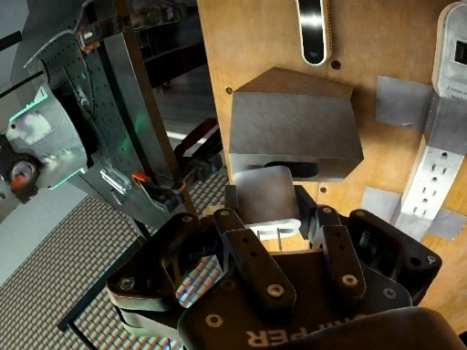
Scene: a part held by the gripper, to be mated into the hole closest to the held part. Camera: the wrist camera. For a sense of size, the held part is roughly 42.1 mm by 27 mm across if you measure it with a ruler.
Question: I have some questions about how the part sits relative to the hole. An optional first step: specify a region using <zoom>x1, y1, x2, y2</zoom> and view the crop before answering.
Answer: <zoom>150, 90, 360, 300</zoom>
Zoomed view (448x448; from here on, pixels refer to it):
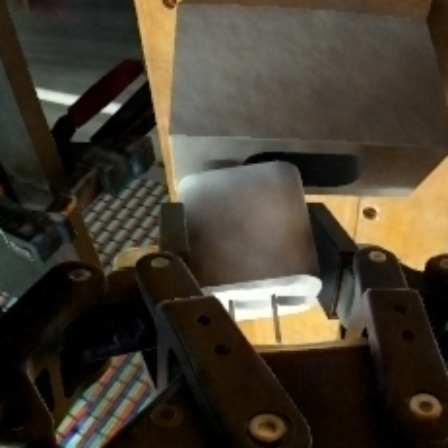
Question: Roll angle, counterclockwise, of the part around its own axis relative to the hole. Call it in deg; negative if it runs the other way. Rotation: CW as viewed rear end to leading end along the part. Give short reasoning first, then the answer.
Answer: Across its leading end, its midline runs from [179, 199] to [299, 182]
Matched to the hole, that would run from [178, 193] to [299, 188]
So it's rolled about 10° counterclockwise
Answer: 10
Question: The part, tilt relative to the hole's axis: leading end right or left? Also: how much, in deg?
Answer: left, 7 degrees
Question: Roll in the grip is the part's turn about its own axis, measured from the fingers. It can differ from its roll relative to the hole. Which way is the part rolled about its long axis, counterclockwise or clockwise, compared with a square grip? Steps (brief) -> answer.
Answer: Across its leading end, its midline runs from [179, 199] to [299, 182]
Square in the fingers, that would run from [178, 191] to [298, 191]
So it's rolled about 14° counterclockwise
Answer: counterclockwise
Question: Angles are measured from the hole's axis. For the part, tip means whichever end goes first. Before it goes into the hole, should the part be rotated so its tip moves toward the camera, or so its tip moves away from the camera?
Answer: It should be rotated so its tip moves toward the camera.
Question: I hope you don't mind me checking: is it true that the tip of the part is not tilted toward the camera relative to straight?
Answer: Yes
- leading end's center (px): [239, 191]
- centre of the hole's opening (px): [303, 170]
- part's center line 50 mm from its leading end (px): [255, 327]
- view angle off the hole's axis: 66 degrees
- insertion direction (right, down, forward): [0.05, -0.92, 0.39]
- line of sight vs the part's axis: 53 degrees
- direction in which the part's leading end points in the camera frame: [-0.03, -0.78, 0.62]
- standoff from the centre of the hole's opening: 7.3 mm
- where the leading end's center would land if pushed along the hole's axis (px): [239, 171]
